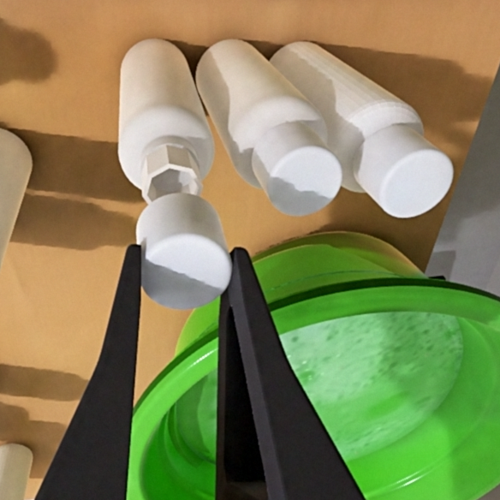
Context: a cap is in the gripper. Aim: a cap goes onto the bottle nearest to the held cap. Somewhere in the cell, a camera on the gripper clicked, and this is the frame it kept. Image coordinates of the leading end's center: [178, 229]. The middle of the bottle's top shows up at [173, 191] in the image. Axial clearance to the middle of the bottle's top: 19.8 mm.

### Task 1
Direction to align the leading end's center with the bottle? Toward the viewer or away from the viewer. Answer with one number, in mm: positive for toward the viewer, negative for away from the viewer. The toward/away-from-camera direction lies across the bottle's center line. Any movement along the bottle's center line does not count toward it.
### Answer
+1.7
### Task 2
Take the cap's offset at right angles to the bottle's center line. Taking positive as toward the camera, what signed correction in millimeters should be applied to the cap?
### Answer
+1.7 mm
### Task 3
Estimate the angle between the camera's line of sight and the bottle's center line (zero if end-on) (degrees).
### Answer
30°
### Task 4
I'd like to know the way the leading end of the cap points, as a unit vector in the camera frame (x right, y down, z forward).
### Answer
[-0.12, -0.58, 0.81]
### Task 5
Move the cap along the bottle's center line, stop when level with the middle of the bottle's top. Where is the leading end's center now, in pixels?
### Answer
[173, 196]
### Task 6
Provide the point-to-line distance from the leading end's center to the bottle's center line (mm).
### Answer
1.7 mm
